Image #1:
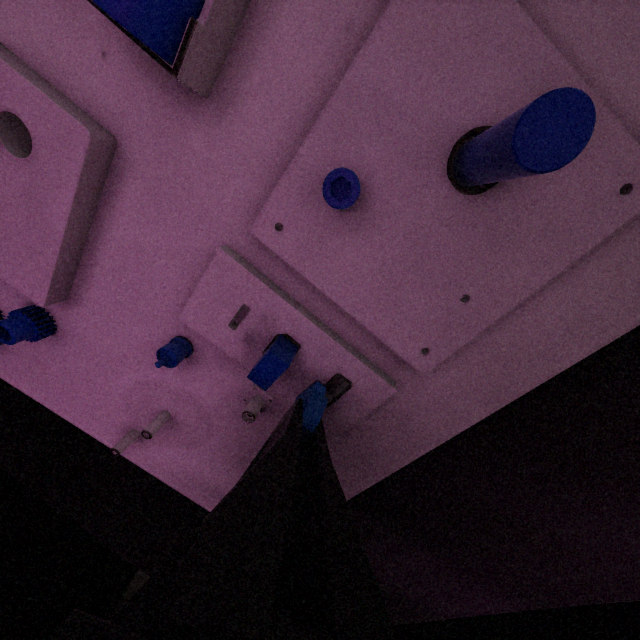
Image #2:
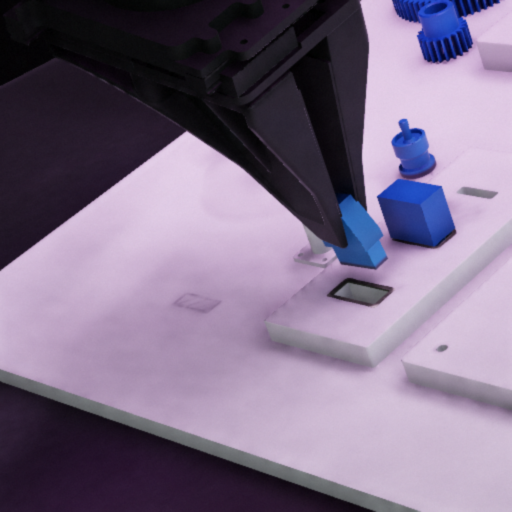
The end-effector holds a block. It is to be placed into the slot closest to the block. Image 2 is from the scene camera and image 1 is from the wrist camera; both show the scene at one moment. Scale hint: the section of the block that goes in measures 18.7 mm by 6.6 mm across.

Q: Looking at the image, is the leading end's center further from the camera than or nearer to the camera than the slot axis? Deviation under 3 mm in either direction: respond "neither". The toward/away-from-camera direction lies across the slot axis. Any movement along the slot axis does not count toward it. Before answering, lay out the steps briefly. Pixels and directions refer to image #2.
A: Image #2: leading end at (364, 261), slot at (360, 292)
Image #1: leading end at (311, 391), slot at (332, 390)
Let g be the gap along the axis, d the offset away from image #2's camera, and s the offset to the right in image #2
s ≈ 4.8 mm
In image #2 it looks 9.6 mm out along the axis: 0.87 g + 0.5 d = 9.6
In image #1 it looks -11.2 mm across the axis (right is positive): -0.93 d - 0.36 s = -11.2
Solving: g = 5.2 mm, d = 10.2 mm
So: further
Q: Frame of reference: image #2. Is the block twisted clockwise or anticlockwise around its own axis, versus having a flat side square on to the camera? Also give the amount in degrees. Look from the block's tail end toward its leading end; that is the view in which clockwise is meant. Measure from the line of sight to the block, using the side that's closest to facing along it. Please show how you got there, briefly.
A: Across its leading end, its midline runs from (358, 267) to (370, 255)
Square to the camera, that would run from (355, 265) to (372, 257)
So it's rolled about 33° anticlockwise
So: 33° anticlockwise
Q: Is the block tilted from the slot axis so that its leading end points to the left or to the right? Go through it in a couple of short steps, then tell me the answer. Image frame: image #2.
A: Leading end at (364, 261)
10 mm back along its center line: (352, 238)
If it were straight, that would be at (355, 237)
The difference has a component of 3.2 px to the left
At about 2.92 px/mm, that's 3.2 / 2.92 = 1.1 mm
Its tail end leans asin(1.1 / 10) = 6° that way, so its leading end points to the right
So: right
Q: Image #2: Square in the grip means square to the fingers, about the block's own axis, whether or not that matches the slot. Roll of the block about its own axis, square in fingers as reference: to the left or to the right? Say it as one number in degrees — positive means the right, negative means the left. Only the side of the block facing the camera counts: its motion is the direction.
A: -1
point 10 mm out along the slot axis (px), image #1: (330, 403)
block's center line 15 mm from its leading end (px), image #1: (305, 413)
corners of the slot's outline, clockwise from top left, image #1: (315, 396), (338, 375), (350, 384), (326, 405)
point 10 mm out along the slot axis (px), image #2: (351, 268)
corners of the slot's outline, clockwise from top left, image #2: (331, 294), (347, 280), (390, 290), (374, 304)
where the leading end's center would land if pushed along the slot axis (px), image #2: (368, 273)
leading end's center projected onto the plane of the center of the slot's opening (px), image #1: (313, 385)
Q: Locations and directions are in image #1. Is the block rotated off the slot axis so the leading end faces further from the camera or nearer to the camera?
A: nearer
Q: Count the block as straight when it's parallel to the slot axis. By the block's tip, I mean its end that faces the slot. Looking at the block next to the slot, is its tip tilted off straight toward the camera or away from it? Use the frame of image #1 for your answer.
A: Its tip is tilted off toward the camera.
